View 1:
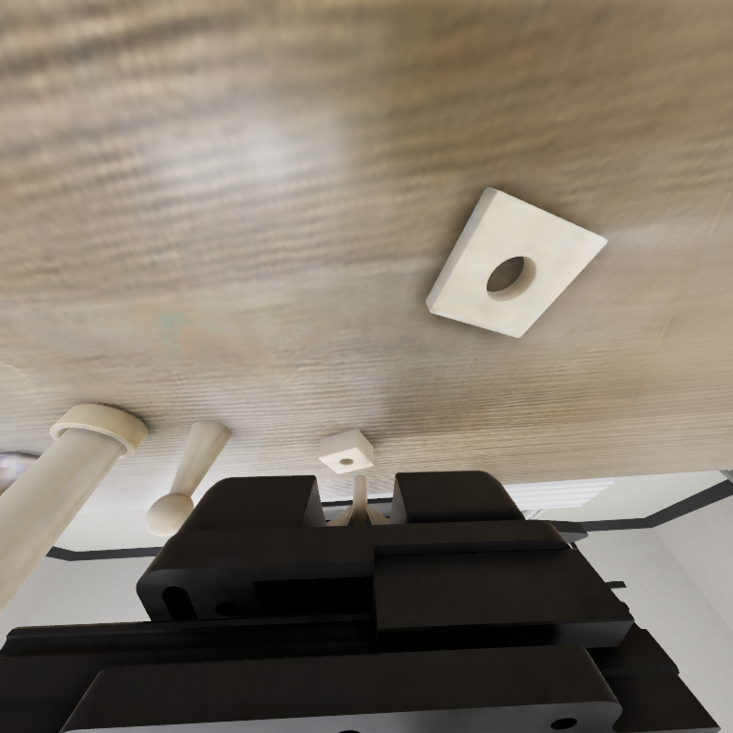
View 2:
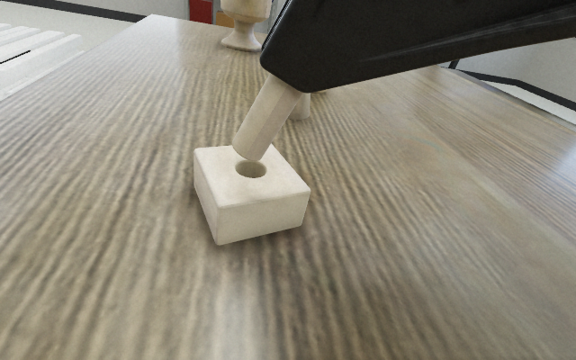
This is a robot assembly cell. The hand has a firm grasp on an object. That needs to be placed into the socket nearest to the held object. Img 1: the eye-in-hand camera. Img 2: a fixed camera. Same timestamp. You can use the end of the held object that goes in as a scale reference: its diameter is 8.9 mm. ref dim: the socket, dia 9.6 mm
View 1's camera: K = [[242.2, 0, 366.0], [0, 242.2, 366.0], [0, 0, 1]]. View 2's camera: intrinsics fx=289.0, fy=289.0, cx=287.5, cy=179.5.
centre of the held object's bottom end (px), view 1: [359, 479]
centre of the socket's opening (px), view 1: [346, 462]
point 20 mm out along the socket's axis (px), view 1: [345, 492]
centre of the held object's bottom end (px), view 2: [246, 151]
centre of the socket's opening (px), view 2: [251, 167]
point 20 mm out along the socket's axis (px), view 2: [258, 107]
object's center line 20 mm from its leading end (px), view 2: [285, 86]
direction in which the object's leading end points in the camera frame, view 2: [-0.53, 0.71, 0.47]
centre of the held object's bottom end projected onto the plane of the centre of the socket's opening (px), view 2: [242, 184]
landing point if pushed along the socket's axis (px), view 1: [359, 463]
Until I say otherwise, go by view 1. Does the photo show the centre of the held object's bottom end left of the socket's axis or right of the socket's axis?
right
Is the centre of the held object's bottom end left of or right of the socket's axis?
right
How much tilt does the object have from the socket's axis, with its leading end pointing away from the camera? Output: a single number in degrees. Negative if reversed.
22
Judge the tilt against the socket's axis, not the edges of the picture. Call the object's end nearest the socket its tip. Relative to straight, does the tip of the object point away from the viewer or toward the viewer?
away
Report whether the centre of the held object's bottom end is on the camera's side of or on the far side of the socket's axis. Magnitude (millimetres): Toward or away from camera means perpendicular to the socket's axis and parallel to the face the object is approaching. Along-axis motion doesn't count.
far side, 1.5 mm
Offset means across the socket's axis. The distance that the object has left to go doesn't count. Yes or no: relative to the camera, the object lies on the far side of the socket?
Yes
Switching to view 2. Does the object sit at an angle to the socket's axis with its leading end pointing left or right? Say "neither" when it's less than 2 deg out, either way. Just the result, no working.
left
